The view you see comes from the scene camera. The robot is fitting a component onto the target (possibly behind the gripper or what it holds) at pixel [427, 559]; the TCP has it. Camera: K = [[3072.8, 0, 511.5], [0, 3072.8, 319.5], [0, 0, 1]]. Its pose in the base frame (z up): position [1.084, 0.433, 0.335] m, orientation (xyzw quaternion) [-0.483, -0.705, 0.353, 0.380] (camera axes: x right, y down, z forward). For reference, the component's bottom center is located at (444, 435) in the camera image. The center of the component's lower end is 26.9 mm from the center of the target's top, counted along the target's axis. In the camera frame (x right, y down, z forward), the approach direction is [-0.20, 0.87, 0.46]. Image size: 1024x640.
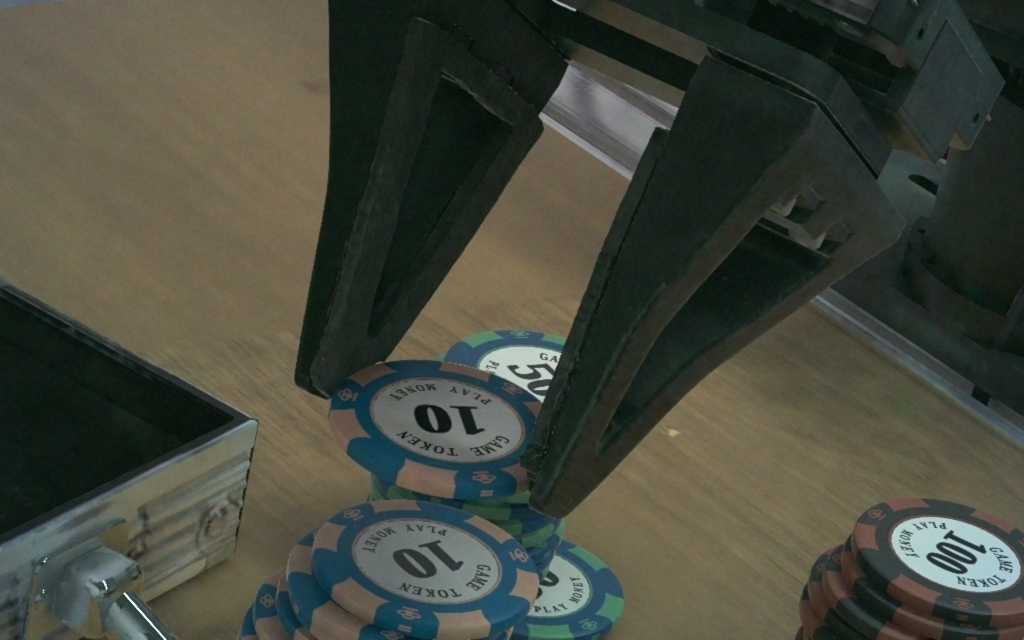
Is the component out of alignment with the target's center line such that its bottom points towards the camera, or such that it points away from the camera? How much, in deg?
away, 1 degree
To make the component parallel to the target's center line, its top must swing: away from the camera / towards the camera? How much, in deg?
away, 1 degree
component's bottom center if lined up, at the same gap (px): (456, 427)
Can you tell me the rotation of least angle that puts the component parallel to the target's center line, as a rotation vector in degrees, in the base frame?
[0, -1, 0]
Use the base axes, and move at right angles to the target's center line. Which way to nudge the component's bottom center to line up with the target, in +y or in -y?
+y
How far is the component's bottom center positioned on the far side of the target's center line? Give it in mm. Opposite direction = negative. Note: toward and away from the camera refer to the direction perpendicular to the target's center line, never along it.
-3.5
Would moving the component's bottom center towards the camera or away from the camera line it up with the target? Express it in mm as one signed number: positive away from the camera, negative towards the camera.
3.5
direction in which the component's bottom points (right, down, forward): [-0.18, 0.86, 0.48]
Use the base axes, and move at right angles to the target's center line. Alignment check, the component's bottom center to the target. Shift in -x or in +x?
-x
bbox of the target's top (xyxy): [314, 497, 540, 626]
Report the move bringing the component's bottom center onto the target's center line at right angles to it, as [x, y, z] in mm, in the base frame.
[-3.7, 1.1, 0.0]
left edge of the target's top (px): (314, 534)
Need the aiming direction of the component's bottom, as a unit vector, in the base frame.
[-0.02, 0.01, -1.00]
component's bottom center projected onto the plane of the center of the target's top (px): (415, 568)
